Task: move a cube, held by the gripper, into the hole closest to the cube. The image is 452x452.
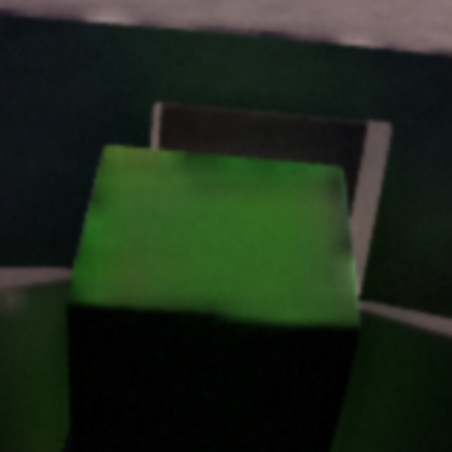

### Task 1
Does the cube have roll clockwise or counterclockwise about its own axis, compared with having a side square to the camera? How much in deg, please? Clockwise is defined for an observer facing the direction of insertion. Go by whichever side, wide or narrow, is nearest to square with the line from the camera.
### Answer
Clockwise, 1 degree
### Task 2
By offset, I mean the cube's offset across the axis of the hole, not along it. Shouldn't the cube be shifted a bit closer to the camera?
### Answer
Yes
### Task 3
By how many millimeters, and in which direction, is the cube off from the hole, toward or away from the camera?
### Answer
2.3 mm away from the camera
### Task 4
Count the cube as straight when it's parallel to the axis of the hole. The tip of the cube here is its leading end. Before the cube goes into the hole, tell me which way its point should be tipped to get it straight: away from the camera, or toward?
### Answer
Away
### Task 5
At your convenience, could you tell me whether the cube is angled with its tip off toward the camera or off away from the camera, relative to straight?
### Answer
Toward
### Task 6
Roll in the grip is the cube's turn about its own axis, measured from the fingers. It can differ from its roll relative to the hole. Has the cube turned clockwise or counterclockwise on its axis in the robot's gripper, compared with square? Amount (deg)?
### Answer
Counterclockwise, 2 degrees
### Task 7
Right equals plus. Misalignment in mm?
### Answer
-5.6 mm
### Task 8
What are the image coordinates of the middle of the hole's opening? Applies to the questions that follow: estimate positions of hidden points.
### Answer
(262, 211)
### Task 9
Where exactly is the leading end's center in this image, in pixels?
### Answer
(214, 248)
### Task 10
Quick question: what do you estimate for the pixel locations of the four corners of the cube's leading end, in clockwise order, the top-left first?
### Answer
(103, 141), (344, 163), (312, 339), (101, 321)
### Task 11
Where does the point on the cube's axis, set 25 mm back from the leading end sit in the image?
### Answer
(205, 401)
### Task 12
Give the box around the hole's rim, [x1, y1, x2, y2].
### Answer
[144, 101, 393, 307]
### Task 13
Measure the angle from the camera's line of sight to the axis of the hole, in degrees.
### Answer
34 degrees
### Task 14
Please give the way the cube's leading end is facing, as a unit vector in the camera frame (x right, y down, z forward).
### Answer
[-0.02, -0.54, 0.84]
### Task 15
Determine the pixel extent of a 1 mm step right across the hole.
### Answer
8.2
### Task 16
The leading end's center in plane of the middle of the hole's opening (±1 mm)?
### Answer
No
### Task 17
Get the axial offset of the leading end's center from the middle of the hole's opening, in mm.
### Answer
4.6 mm
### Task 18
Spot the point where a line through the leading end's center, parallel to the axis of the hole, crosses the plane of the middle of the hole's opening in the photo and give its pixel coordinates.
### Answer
(215, 226)
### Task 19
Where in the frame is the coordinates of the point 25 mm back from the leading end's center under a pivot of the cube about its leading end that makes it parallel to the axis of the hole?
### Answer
(206, 395)
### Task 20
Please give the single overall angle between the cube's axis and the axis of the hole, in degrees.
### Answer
2 degrees
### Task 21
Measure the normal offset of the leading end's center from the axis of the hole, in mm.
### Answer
6.0 mm
